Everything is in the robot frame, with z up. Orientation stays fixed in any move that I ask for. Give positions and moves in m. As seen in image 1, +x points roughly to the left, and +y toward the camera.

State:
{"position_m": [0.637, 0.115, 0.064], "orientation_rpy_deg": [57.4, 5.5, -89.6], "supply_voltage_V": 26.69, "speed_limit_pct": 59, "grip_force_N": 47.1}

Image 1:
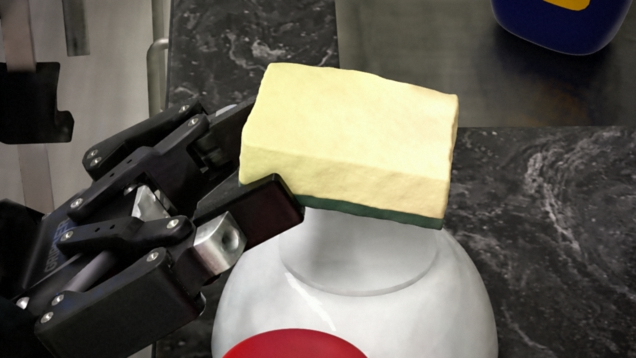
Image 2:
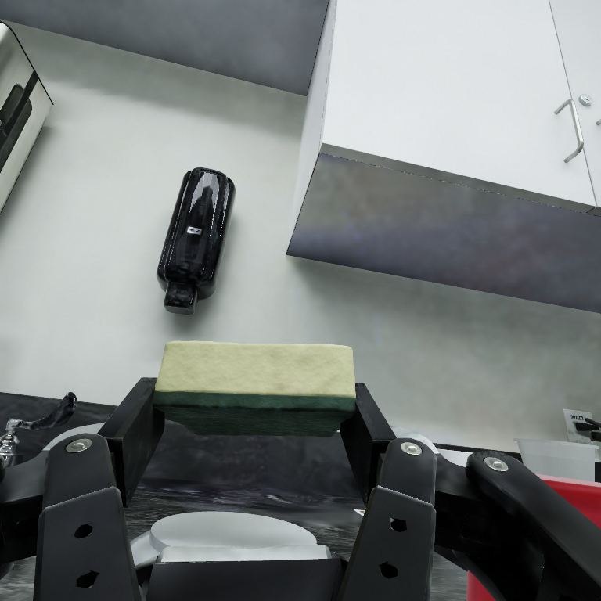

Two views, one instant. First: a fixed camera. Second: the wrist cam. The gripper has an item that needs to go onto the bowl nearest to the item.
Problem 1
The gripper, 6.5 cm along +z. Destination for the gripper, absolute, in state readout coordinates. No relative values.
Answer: [0.637, 0.115, 0.129]
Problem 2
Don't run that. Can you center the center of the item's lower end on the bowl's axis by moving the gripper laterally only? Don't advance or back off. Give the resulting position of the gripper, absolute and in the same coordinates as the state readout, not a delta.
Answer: [0.633, 0.112, 0.064]
